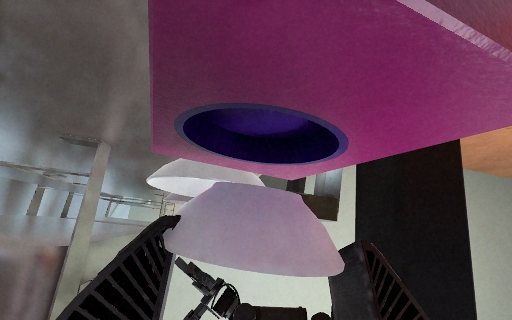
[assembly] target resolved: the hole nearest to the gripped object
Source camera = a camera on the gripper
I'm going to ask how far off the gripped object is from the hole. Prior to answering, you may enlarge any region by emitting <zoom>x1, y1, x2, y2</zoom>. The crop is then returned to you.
<zoom>120, 50, 390, 320</zoom>
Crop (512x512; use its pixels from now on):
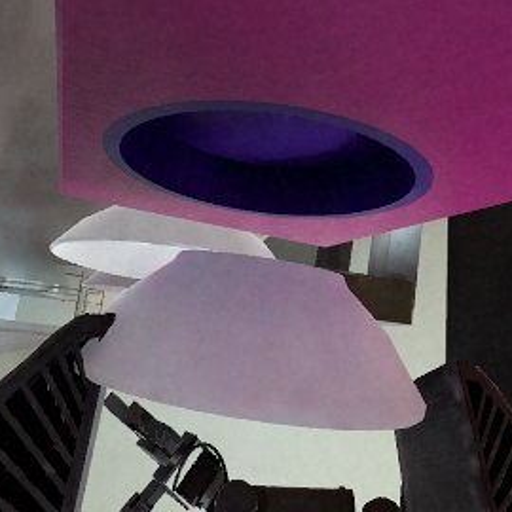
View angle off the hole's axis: 71.3°
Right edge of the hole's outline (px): x=408, y=194
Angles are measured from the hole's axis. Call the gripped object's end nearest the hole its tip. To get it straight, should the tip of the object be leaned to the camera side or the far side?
Lean it 2.9° to the far side.
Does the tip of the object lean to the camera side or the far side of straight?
It leans to the camera side, by 2.9°.
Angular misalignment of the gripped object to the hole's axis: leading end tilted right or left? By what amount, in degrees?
1.9° right
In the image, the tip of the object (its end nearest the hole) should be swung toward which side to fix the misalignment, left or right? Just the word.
left
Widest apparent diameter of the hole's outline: 297 px
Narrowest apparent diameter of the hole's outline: 100 px
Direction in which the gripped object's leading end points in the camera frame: [0.15, -0.97, 0.21]
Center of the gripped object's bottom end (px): x=260, y=265
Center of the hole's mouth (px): x=265, y=177
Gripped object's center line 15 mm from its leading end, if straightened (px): x=252, y=337
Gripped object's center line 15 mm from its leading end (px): x=250, y=336
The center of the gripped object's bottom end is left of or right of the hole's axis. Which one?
Right
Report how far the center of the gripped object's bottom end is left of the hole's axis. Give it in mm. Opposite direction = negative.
-1.3
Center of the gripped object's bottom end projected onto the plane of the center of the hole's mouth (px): x=270, y=182
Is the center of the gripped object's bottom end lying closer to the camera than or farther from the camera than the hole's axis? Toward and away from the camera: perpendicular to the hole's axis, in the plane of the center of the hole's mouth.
Farther
